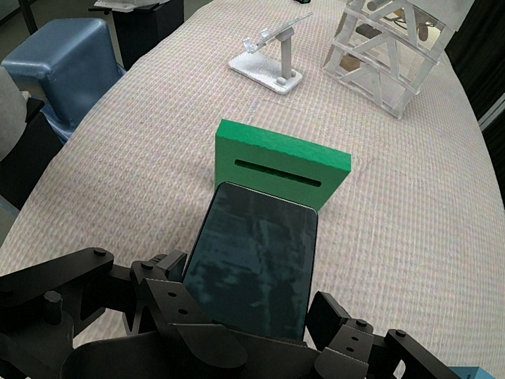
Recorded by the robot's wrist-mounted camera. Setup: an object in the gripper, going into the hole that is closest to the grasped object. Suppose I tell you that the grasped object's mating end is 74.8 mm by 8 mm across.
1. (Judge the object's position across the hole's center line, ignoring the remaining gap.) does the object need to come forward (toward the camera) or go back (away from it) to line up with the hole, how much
back, 18.1 mm
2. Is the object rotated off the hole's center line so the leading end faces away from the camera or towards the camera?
away
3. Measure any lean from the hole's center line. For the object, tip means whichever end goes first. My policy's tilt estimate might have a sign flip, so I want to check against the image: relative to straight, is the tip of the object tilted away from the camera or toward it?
The tip is tilted away from the camera.
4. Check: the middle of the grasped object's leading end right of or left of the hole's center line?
left
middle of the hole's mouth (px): (278, 173)
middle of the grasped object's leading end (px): (270, 195)
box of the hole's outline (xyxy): [234, 158, 322, 187]
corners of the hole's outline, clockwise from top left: (234, 158), (322, 182), (319, 187), (234, 164)
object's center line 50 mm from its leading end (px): (254, 258)
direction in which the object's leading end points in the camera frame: [0.22, -0.75, 0.63]
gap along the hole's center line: 33.0 mm
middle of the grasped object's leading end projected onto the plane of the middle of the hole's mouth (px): (277, 159)
